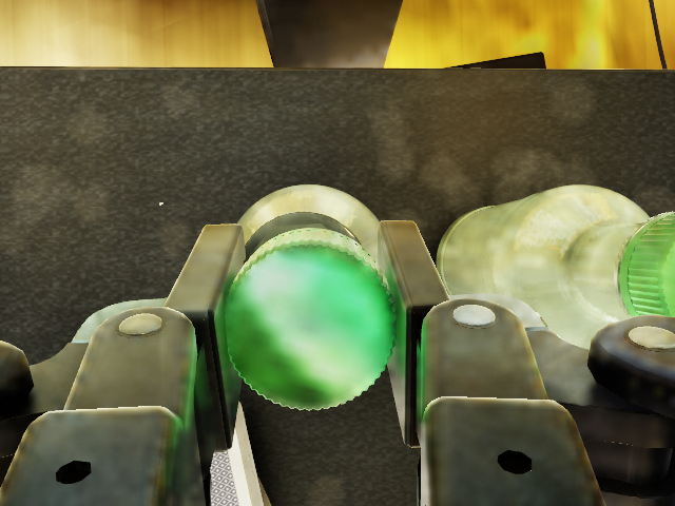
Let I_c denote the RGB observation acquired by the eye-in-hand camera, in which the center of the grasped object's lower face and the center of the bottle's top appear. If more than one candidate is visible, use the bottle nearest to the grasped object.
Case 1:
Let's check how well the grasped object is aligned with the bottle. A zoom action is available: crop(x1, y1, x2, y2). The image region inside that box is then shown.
crop(180, 190, 470, 480)
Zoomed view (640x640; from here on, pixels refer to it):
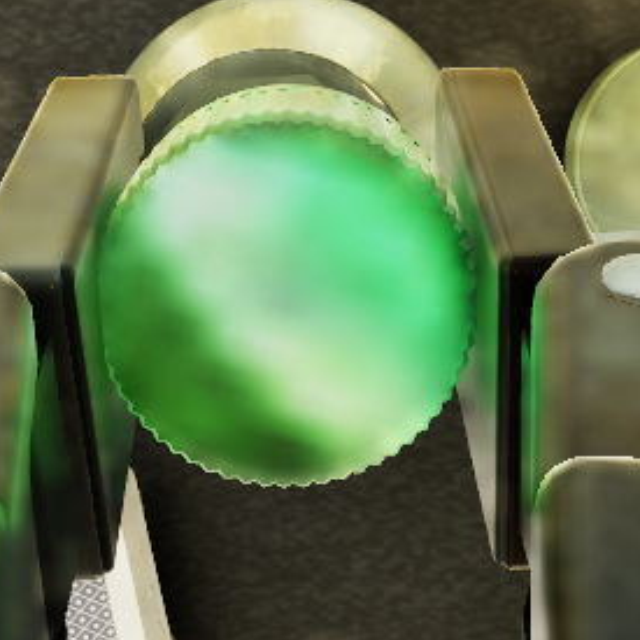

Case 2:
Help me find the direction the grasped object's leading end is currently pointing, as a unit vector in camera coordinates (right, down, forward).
[-0.02, -0.15, 0.99]

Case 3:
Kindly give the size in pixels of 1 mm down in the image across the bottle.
12.7

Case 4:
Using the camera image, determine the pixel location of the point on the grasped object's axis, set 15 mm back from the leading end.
(285, 304)

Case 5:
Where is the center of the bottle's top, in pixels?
(266, 202)

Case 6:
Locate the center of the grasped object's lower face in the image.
(290, 253)

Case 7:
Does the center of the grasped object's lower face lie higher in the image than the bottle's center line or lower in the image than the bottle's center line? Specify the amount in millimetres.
Lower, 3.7 mm

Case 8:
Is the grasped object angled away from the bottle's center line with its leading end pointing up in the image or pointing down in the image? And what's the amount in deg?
Up, 8 deg

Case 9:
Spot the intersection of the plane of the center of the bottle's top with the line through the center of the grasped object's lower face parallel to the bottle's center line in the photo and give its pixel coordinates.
(291, 249)

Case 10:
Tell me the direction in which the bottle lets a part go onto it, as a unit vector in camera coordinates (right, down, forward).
[-0.02, 0.00, 1.00]

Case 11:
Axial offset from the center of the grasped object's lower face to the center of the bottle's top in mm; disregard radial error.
Can't tell exactly when looking along the axis: about 0 to 9 mm. A side view would help.

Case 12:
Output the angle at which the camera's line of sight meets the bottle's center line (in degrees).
3 deg
